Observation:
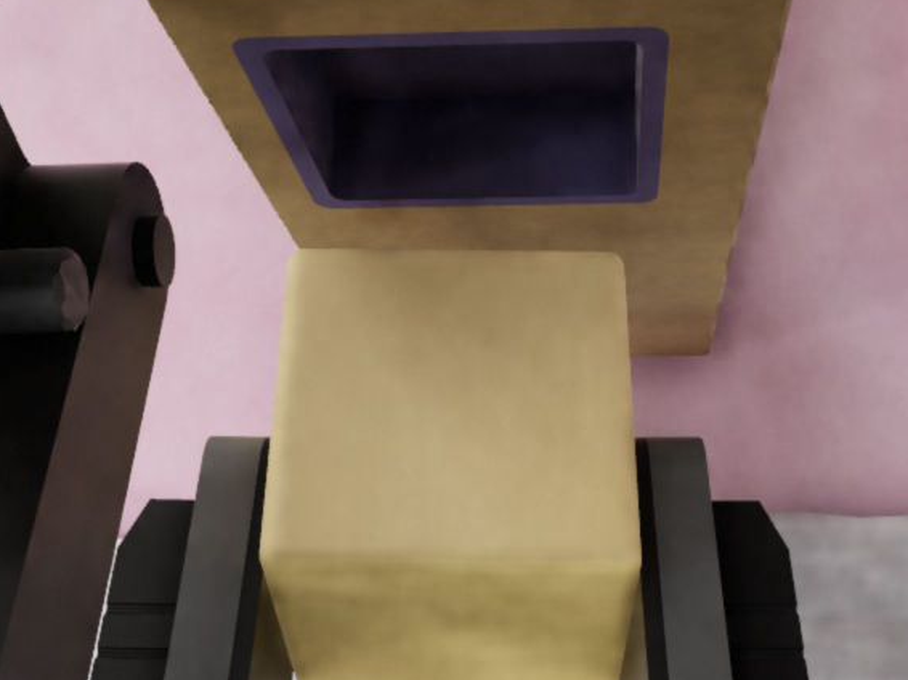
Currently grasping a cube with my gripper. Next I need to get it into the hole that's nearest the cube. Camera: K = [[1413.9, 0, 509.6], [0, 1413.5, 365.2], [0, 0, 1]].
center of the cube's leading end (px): (459, 342)
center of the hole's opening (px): (469, 130)
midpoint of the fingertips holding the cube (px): (456, 545)
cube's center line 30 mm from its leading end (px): (453, 614)
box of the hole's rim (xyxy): [258, 38, 644, 202]
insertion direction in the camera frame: [0.00, -0.96, 0.27]
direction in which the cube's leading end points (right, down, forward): [0.00, -0.83, 0.56]
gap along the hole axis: 16.3 mm
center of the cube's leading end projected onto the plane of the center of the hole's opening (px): (461, 194)
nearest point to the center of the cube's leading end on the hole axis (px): (467, 293)

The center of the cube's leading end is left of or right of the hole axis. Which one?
left

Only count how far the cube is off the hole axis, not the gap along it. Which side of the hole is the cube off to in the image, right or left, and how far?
Left, 0.7 mm

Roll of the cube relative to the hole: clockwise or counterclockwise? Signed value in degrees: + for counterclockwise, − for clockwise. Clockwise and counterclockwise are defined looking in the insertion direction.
-5

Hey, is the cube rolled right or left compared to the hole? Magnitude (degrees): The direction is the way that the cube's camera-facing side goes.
right, 5 degrees

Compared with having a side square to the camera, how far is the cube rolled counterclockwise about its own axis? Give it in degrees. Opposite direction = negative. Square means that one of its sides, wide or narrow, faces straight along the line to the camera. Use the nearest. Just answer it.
+2

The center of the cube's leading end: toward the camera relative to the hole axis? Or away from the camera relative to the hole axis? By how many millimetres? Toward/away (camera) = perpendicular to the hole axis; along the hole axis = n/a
away, 15.5 mm

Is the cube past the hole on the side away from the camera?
Yes

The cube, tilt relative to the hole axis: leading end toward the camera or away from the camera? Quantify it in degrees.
away, 18 degrees

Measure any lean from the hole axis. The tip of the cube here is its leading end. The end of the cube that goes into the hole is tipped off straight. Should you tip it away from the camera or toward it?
toward

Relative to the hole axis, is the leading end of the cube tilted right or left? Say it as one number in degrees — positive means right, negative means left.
0

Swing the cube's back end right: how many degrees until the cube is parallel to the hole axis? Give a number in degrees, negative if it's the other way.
0
